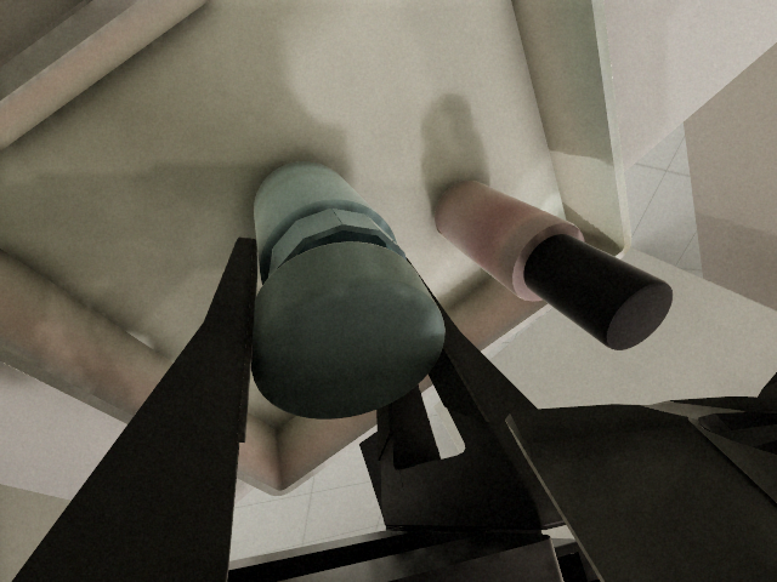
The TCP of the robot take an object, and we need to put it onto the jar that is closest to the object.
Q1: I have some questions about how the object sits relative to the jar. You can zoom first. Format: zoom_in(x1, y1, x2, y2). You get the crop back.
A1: zoom_in(210, 200, 480, 470)
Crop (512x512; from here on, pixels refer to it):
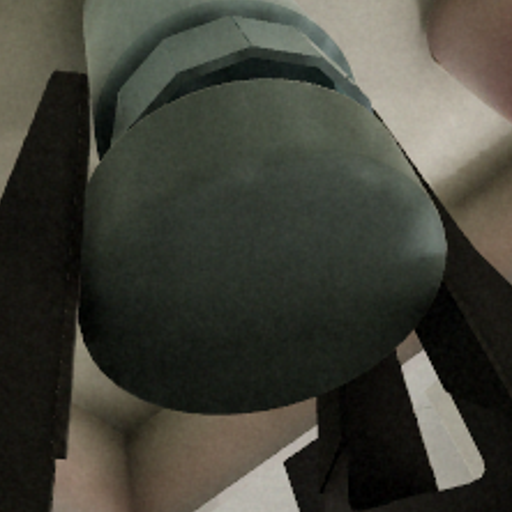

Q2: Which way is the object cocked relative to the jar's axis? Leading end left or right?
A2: right

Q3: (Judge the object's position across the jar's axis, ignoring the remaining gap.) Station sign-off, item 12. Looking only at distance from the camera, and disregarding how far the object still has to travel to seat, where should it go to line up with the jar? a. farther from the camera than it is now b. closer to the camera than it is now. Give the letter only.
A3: b

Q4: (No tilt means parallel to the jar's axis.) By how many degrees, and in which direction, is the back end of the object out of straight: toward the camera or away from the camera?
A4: 7°, away from the camera

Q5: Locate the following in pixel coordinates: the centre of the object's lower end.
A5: [250, 215]

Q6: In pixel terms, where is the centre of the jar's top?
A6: [257, 175]

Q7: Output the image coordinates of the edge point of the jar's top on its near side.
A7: [205, 59]

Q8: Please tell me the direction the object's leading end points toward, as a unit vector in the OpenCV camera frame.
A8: [-0.29, -0.60, 0.75]

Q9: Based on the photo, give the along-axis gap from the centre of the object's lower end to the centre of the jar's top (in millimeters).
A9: 4.8 mm

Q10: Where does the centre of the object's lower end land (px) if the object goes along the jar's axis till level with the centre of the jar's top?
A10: [242, 196]
